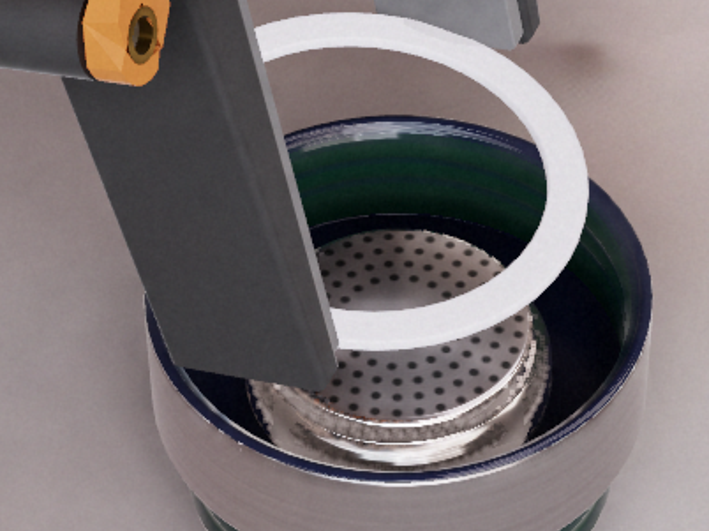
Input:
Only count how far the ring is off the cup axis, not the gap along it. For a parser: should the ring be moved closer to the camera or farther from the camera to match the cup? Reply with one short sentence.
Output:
It should be moved closer to the camera.
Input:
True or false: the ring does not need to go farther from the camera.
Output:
True
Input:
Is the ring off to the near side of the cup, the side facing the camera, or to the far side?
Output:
far
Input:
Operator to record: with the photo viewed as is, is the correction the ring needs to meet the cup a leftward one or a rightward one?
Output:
Rightward
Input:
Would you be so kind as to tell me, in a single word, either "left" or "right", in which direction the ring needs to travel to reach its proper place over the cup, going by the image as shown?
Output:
right
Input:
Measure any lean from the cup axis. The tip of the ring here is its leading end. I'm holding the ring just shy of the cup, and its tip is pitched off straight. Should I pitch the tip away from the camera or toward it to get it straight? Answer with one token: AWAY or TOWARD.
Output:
TOWARD
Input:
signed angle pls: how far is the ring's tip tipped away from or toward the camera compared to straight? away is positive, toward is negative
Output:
+2.8°
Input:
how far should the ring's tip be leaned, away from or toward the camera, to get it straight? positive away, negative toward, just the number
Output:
-2.8°
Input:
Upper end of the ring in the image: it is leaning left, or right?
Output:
right
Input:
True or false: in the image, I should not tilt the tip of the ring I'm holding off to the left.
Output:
True
